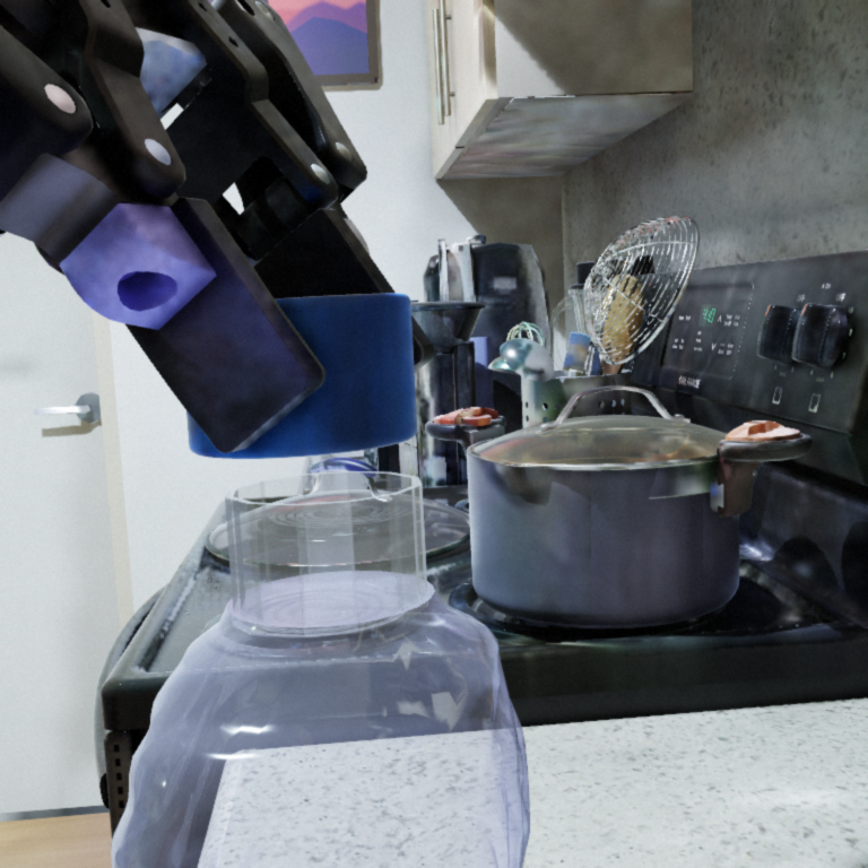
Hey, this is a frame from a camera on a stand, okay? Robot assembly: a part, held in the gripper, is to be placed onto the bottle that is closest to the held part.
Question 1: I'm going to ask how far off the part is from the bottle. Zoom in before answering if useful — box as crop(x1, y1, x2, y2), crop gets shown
crop(70, 230, 460, 620)
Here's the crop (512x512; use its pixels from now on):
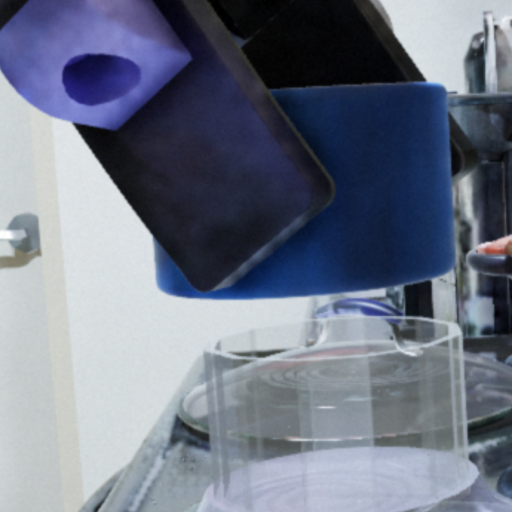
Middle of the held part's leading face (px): [308, 281]
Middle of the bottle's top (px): [333, 336]
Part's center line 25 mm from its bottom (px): [296, 102]
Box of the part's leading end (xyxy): [157, 264, 456, 301]
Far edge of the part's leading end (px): [308, 266]
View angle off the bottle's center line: 81 degrees
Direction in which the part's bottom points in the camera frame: [0.05, 0.99, 0.11]

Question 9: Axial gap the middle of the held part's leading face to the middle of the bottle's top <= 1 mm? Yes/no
No
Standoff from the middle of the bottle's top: 8 mm
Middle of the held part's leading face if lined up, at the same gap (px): [330, 282]
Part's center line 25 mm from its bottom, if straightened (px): [296, 102]
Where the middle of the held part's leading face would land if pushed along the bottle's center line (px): [311, 334]
